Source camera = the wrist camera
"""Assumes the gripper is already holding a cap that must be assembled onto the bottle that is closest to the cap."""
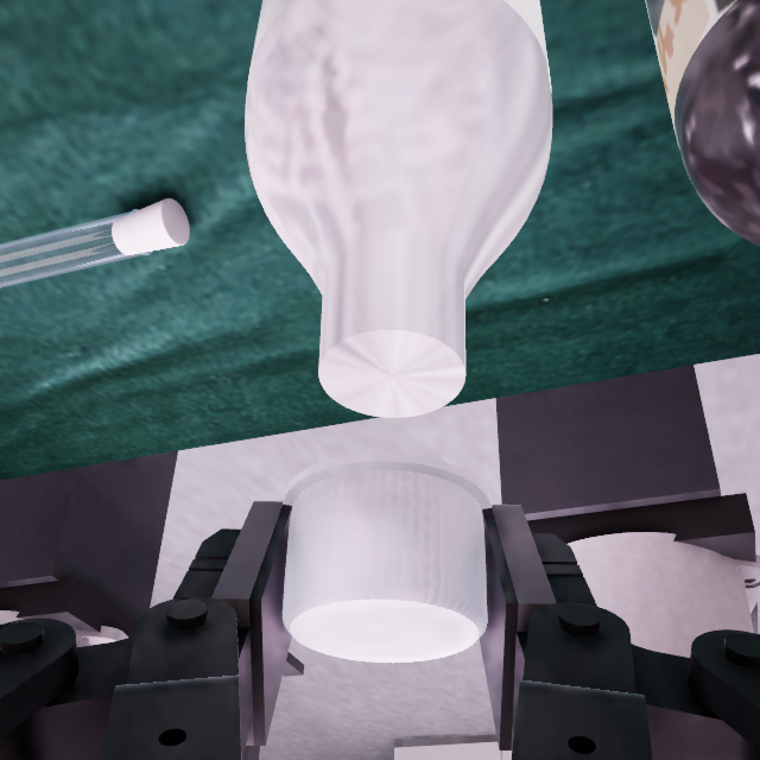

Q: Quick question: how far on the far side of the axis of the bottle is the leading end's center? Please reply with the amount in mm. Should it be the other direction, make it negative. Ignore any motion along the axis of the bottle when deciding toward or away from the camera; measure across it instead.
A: 4.8
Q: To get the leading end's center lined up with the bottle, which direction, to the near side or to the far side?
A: near side
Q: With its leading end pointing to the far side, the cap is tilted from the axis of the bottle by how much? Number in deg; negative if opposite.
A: -1
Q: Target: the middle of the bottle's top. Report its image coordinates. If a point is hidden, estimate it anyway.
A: (392, 377)
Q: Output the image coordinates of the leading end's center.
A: (387, 504)
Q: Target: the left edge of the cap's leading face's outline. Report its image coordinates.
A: (283, 501)
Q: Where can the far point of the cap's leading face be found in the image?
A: (386, 546)
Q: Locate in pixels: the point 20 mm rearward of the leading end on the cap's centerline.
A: (384, 620)
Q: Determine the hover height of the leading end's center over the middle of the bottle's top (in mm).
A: 22.6 mm
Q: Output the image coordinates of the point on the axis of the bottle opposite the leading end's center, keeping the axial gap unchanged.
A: (389, 490)
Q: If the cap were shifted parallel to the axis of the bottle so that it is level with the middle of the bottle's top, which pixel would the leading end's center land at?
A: (390, 392)
